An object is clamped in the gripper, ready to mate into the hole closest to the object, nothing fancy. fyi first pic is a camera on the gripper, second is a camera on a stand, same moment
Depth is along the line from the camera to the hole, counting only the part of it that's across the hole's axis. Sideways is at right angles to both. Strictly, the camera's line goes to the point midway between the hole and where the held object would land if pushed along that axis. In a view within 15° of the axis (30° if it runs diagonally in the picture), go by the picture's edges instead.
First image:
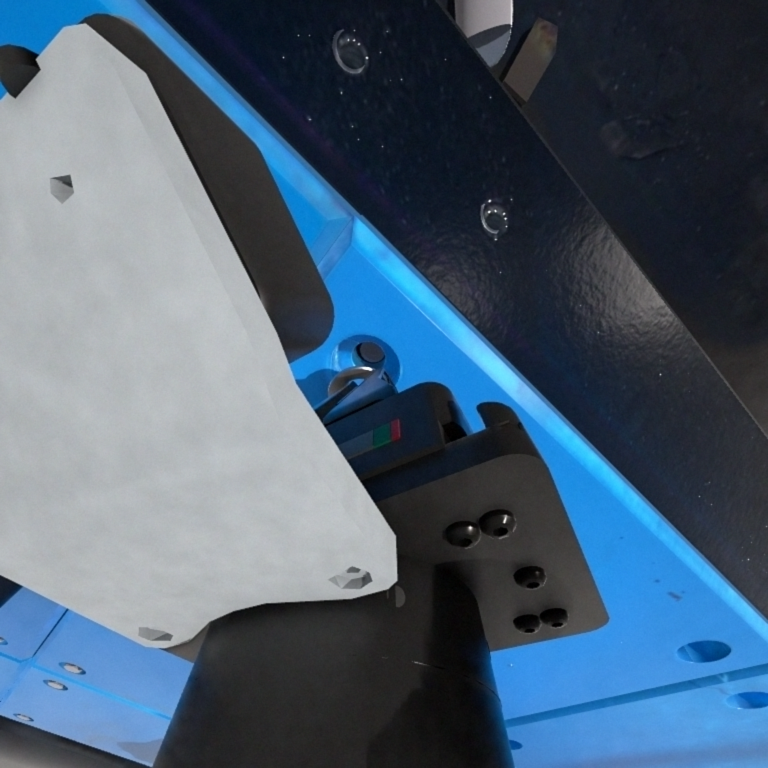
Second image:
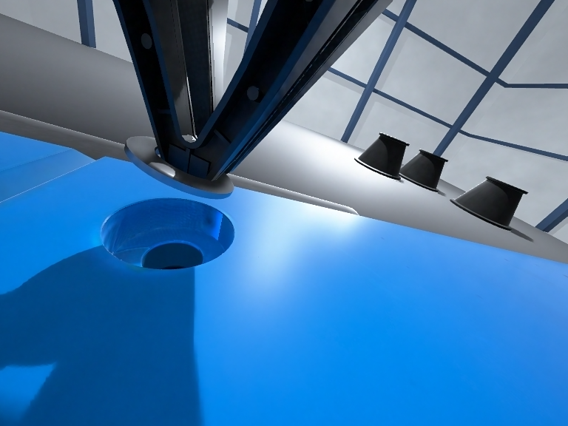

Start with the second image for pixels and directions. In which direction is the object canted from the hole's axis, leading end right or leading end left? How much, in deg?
17 degrees left

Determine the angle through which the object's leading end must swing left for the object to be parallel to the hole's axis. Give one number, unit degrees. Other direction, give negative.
-17

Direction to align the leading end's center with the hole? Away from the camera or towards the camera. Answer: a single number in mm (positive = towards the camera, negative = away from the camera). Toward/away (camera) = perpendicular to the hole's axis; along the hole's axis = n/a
-2

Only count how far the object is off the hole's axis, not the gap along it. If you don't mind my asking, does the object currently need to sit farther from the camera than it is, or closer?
farther

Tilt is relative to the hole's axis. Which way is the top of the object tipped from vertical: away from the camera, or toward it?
away

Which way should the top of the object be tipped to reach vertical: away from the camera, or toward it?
toward

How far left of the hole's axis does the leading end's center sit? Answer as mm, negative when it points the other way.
-1
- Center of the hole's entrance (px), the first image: (364, 368)
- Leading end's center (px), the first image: (358, 390)
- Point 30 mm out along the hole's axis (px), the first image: (354, 395)
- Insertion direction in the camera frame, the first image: [0.10, -0.47, 0.88]
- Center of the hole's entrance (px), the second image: (176, 226)
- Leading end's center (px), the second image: (185, 171)
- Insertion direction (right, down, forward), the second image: [-0.30, 0.84, 0.46]
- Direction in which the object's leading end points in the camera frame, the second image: [-0.53, 0.80, 0.28]
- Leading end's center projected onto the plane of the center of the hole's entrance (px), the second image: (180, 229)
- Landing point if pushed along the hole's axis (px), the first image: (364, 371)

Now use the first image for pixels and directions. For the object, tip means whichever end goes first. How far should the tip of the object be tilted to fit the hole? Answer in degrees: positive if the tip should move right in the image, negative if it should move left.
+17°

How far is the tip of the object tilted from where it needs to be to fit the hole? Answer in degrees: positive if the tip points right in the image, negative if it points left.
-17°
